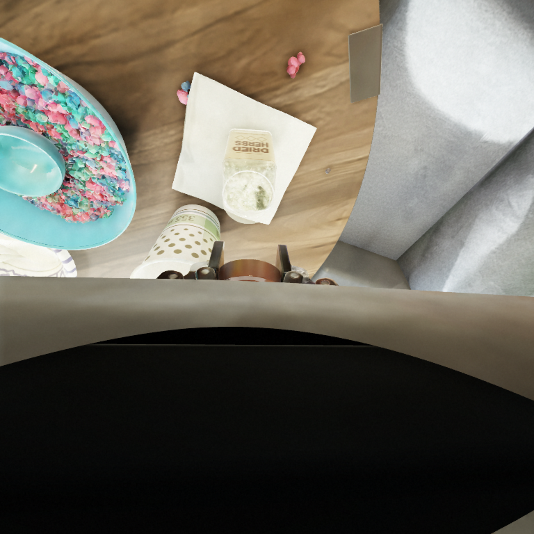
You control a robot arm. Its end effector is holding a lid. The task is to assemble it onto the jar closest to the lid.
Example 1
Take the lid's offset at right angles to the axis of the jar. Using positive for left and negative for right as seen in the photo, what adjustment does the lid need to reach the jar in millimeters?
+2.2 mm
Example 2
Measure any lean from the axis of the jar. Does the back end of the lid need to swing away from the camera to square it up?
No
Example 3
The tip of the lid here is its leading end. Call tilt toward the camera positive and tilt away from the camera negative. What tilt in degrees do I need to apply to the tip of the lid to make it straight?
-15.4°
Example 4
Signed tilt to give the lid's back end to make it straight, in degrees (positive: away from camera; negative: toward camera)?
-15.4°
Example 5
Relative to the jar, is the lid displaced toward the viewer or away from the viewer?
Away from the viewer
